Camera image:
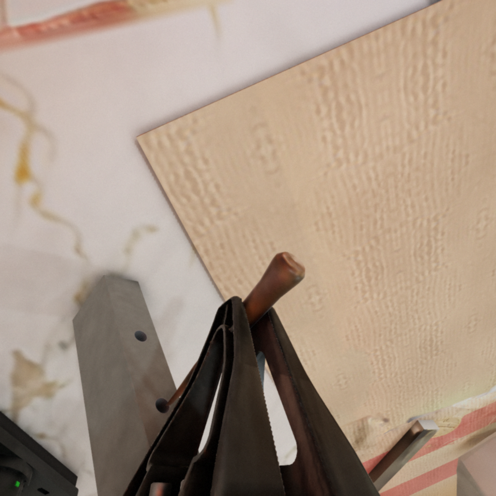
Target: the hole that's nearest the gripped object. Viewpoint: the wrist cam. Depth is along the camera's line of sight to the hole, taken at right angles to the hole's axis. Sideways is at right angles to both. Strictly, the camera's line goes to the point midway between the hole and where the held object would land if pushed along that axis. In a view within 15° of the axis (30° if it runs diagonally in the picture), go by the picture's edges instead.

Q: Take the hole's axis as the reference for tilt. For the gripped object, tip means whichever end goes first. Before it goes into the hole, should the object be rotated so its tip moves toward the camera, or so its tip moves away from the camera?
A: It should be rotated so its tip moves toward the camera.
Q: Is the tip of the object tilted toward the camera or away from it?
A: away
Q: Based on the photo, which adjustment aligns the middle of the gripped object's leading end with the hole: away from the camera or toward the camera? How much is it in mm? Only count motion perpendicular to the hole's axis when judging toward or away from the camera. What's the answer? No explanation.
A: 0.2 mm away
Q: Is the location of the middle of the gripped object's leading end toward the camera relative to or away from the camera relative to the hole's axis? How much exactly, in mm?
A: 0.2 mm toward
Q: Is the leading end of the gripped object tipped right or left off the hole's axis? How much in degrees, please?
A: 1 degree right
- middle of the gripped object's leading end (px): (168, 405)
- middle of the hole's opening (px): (162, 405)
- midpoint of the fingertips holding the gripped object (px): (246, 306)
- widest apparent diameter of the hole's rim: 16 px
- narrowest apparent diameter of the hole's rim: 13 px
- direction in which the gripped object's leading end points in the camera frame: [-0.56, 0.72, 0.41]
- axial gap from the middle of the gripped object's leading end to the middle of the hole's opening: 3.3 mm
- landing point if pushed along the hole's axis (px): (165, 408)
